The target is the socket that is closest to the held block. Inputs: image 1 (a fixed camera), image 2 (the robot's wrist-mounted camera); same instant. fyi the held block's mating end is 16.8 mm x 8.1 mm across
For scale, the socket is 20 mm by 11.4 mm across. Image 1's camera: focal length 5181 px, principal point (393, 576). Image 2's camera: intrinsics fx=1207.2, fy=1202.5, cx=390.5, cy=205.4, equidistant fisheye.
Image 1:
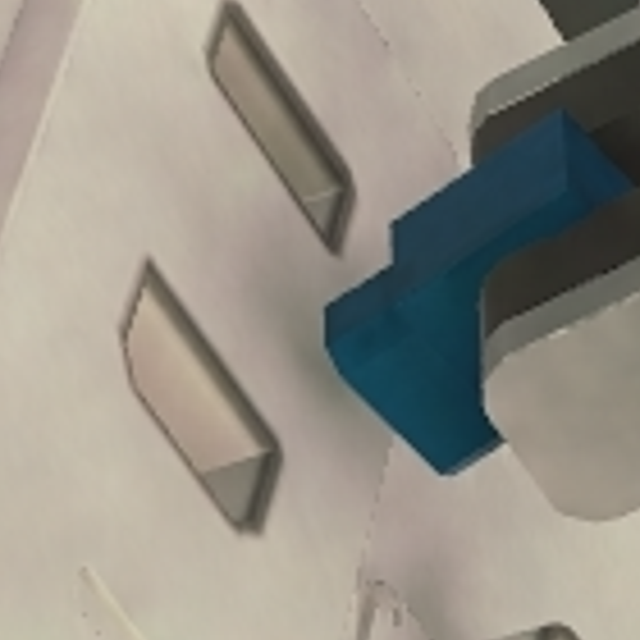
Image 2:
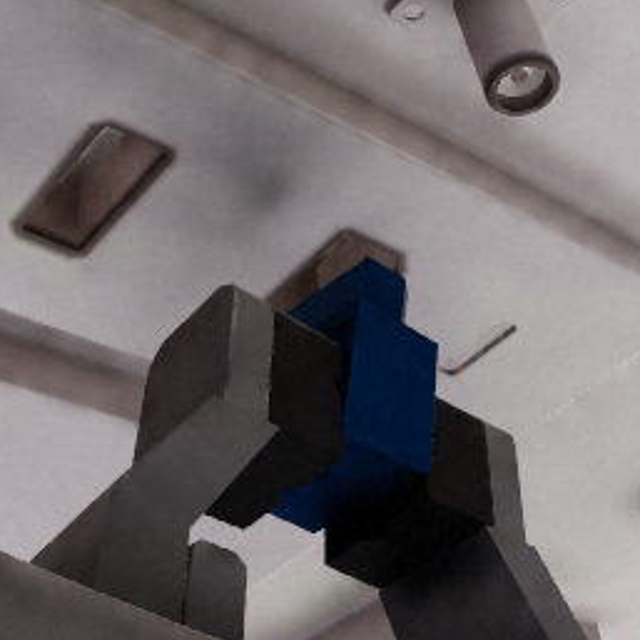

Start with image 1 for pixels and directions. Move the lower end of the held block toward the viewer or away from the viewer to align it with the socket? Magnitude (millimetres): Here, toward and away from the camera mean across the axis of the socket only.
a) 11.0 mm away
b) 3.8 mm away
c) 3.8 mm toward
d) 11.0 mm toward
d
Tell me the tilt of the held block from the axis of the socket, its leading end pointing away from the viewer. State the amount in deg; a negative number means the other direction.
-4
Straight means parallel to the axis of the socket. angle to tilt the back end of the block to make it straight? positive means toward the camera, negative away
+4°
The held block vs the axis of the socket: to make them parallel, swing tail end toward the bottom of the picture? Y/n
Yes
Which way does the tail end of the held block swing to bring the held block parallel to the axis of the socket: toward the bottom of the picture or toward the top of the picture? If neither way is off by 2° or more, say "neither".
Down
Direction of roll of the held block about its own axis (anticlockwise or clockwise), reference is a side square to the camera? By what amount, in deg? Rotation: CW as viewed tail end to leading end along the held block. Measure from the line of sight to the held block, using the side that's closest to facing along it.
29° anticlockwise
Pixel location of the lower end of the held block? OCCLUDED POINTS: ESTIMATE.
(389, 399)
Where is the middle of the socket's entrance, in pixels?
(200, 407)
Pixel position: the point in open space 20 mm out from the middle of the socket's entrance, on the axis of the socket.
(415, 334)
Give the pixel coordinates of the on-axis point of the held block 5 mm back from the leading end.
(437, 367)
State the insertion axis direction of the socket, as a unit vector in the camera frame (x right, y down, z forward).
[-0.86, 0.27, 0.44]
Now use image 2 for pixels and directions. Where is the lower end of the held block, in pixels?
(349, 300)
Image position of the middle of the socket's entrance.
(330, 291)
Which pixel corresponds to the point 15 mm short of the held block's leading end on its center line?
(336, 404)
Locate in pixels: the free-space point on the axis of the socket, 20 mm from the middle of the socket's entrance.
(353, 415)
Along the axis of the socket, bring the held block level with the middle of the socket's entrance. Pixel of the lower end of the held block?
(336, 233)
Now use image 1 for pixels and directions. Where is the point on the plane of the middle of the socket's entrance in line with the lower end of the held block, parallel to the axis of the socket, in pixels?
(275, 437)
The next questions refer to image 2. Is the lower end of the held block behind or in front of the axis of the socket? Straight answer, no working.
In front
